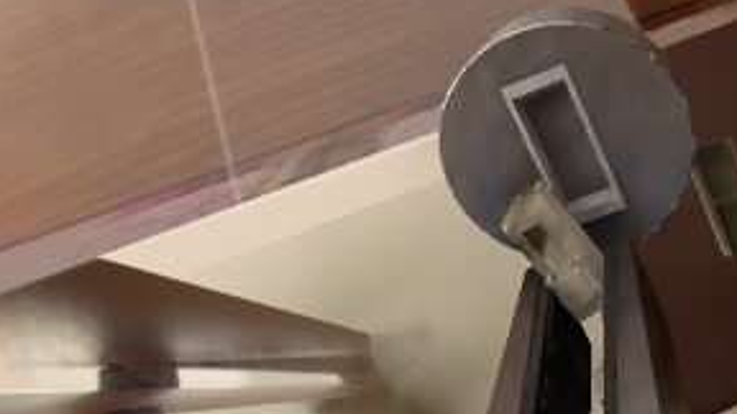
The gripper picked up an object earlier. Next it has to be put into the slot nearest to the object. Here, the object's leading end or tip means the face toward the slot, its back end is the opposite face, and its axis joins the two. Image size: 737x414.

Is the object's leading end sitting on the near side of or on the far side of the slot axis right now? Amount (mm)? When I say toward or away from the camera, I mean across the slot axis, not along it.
18.5 mm to the far side
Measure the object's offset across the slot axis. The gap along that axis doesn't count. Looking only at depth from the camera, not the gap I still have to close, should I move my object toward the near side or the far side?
Toward the near side.
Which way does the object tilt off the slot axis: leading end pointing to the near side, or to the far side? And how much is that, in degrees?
4 degrees to the far side
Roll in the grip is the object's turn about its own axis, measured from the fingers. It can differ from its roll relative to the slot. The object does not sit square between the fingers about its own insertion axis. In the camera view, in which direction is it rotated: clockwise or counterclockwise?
Counterclockwise
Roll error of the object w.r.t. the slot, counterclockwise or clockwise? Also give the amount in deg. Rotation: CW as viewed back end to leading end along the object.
16 degrees counterclockwise
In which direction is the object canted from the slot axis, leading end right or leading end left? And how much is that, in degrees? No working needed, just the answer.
3 degrees right
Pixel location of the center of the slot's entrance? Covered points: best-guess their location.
(565, 149)
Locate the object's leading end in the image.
(563, 242)
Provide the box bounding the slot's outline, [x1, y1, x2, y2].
[511, 78, 616, 216]
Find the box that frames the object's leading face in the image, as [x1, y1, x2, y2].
[502, 178, 623, 304]
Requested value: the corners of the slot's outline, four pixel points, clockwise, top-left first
(511, 99), (563, 78), (616, 198), (566, 216)
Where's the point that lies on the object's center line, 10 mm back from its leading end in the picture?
(558, 264)
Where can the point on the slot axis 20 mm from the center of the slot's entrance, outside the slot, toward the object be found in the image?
(558, 189)
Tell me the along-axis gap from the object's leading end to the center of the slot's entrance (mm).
6.5
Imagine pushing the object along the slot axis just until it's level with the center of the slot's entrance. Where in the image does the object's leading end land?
(564, 227)
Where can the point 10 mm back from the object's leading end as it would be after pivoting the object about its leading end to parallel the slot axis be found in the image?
(559, 267)
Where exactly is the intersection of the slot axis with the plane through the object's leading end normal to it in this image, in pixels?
(563, 161)
